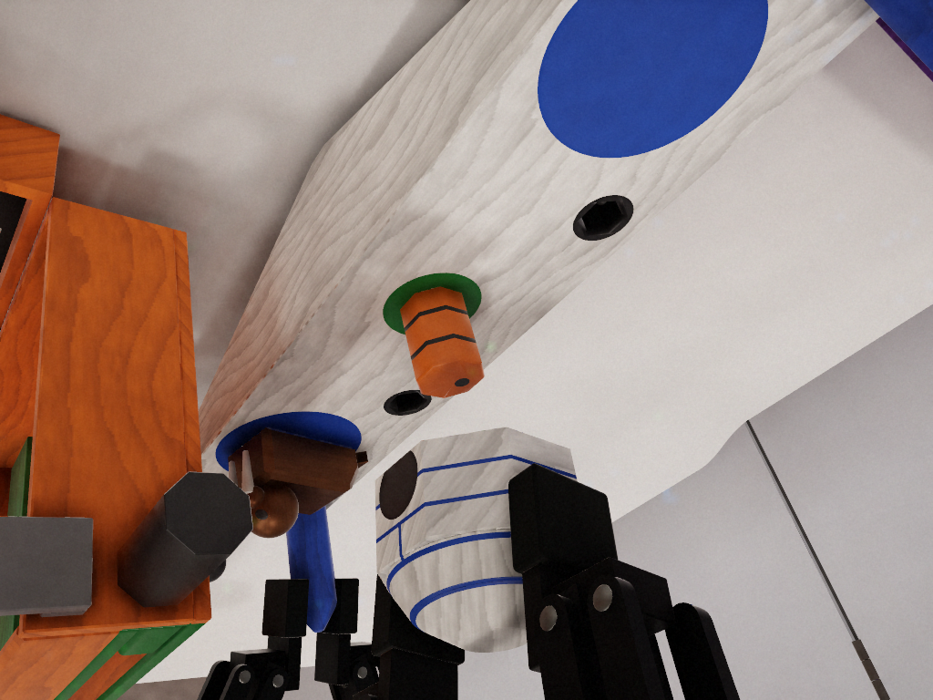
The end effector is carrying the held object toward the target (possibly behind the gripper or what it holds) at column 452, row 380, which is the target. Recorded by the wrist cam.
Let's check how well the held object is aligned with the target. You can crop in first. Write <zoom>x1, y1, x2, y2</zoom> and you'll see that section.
<zoom>240, 300, 640, 700</zoom>
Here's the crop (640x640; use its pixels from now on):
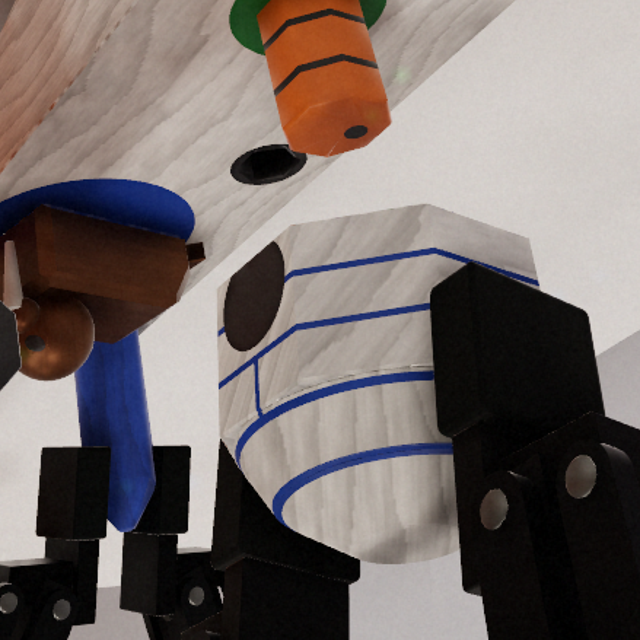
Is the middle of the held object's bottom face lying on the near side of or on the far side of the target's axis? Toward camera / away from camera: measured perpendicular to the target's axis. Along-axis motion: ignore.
near side
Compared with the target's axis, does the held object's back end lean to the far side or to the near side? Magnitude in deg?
near side, 6.6°
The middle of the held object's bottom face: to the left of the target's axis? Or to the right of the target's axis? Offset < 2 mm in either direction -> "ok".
ok
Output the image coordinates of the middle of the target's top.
[339, 128]
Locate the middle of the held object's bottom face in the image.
[380, 292]
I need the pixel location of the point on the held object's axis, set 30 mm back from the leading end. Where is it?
[409, 537]
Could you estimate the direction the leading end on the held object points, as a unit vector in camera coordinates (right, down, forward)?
[-0.10, -0.77, 0.63]
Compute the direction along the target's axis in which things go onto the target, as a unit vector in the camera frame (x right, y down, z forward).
[-0.22, -0.81, 0.54]
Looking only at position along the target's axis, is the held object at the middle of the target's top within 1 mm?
no
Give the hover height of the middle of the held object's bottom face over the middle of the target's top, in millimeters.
25.9 mm
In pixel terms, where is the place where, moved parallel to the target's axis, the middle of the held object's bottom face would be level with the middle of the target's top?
[336, 120]
